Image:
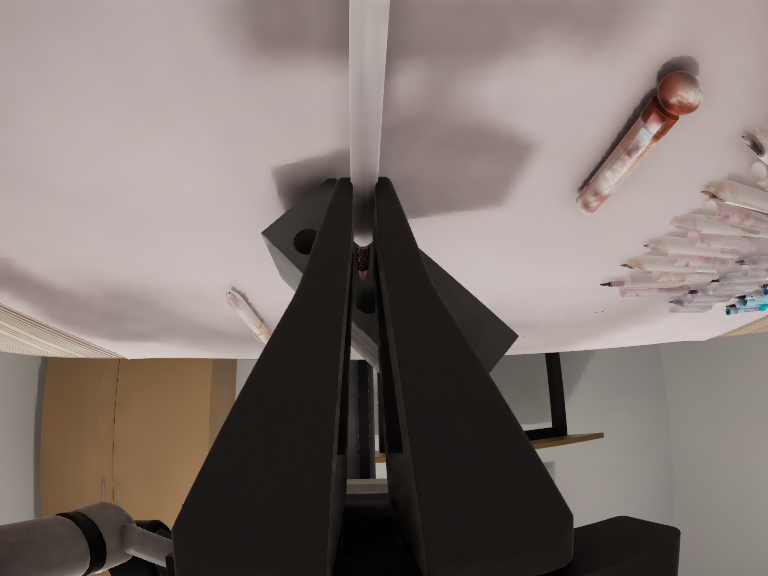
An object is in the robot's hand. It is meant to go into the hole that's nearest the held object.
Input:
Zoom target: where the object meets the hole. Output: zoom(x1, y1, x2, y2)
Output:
zoom(290, 230, 430, 370)
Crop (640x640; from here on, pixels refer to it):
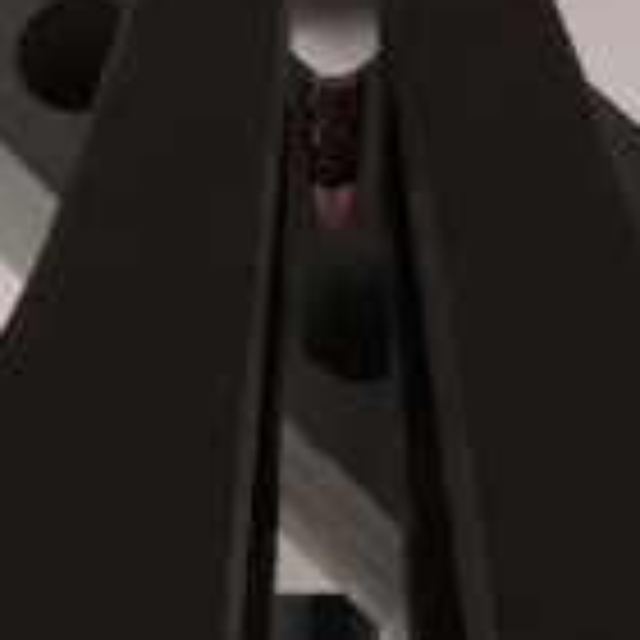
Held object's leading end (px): (332,225)
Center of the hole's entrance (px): (364,313)
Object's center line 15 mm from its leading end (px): (333,105)
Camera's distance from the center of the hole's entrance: 13.2 cm
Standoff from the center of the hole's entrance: 12 mm
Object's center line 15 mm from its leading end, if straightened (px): (335,131)
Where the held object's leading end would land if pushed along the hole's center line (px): (330,287)
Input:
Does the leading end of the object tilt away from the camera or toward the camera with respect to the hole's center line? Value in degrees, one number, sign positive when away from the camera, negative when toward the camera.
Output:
-7
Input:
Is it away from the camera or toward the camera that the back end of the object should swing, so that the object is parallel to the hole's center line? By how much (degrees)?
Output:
7° toward
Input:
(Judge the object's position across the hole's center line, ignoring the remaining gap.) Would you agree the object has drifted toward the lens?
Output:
No
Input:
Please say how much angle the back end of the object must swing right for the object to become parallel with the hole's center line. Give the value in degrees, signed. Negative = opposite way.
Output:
1
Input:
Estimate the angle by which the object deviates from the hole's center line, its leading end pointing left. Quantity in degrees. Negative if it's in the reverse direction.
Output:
-1
